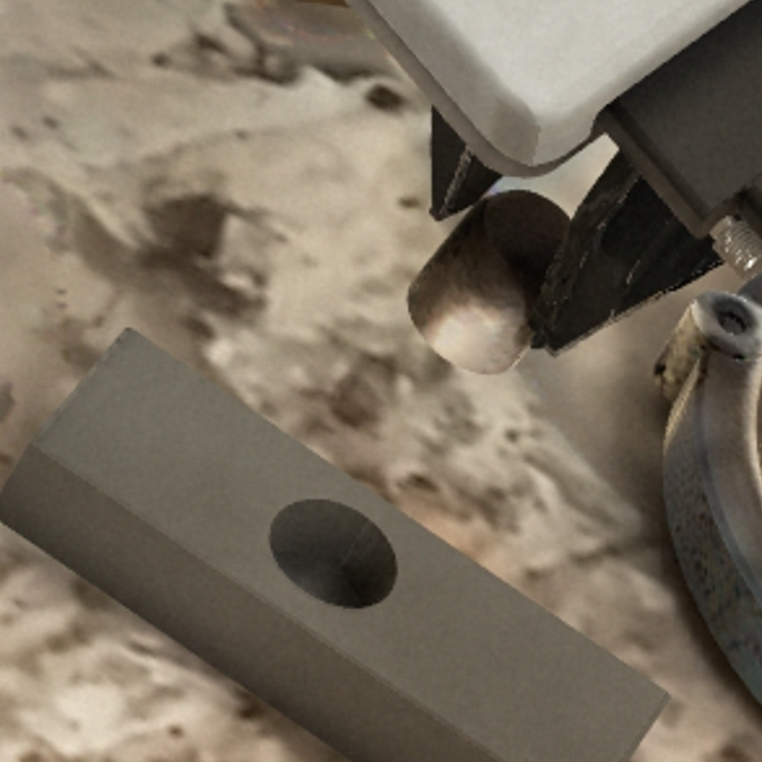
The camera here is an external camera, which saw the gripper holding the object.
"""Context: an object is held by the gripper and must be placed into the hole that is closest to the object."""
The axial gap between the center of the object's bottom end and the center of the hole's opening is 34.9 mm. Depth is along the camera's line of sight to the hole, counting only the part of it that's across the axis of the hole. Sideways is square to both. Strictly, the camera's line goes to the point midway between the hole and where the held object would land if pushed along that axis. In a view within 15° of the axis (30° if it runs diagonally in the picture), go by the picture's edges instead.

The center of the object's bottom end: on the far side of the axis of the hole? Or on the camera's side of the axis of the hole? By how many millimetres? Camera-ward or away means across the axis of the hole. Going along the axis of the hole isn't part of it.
far side, 9.4 mm
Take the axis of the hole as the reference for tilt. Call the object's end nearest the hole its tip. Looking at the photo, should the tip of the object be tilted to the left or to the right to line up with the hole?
To the right.
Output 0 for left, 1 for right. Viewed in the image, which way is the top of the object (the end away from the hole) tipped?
1
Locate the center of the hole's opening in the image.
(334, 552)
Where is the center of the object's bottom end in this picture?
(465, 320)
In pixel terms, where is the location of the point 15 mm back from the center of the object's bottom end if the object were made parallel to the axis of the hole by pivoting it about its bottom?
(516, 238)
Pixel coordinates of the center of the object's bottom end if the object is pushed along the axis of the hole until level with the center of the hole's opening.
(350, 505)
